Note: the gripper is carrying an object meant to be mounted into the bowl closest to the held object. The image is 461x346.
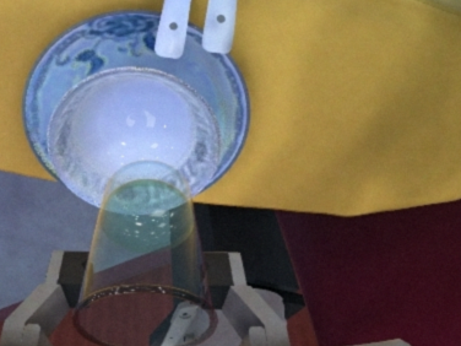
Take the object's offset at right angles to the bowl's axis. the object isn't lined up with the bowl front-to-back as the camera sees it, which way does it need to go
back, away from the camera

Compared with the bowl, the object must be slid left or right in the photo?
Left
